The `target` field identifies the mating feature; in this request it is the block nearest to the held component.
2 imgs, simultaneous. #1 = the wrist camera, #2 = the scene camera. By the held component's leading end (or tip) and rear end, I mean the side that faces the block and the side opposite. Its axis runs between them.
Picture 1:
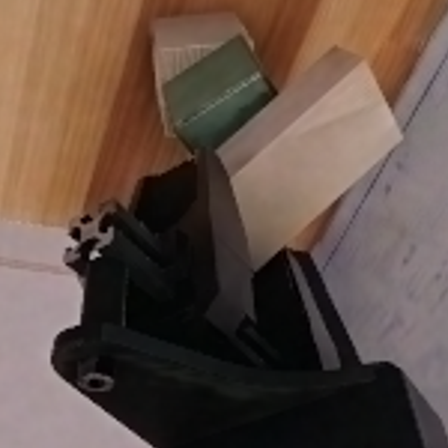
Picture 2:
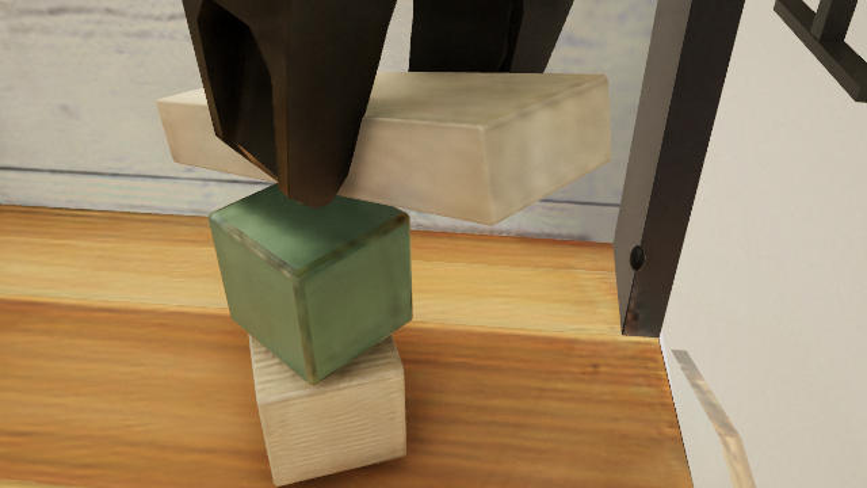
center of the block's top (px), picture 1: [242, 137]
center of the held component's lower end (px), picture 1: [234, 192]
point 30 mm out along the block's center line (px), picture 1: [269, 196]
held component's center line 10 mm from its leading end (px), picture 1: [251, 209]
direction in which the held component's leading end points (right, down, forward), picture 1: [-0.45, -0.46, 0.76]
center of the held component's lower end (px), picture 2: [358, 162]
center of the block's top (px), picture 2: [308, 212]
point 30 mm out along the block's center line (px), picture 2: [291, 68]
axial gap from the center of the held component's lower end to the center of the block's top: 13 mm
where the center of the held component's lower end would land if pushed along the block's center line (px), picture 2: [361, 218]
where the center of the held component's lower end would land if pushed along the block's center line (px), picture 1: [225, 168]
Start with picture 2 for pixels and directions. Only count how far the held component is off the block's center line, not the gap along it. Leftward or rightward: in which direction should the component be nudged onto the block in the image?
Leftward
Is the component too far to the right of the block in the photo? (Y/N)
Y
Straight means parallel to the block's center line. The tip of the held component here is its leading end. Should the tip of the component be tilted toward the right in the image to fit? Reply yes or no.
no
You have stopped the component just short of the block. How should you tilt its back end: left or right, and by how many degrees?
Right, 6°
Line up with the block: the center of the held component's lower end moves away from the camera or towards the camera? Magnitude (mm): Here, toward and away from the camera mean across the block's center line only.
away, 4 mm
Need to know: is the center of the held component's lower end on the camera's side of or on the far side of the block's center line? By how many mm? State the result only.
camera's side, 4 mm
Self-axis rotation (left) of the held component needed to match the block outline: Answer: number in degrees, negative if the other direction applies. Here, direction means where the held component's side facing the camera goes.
1
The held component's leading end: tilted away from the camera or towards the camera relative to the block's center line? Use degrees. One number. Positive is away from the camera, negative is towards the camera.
-15
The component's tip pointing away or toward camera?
toward
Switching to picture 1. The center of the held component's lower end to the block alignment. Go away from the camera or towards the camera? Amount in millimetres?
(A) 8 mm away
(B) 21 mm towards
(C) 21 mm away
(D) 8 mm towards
D
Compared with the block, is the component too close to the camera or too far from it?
Too far
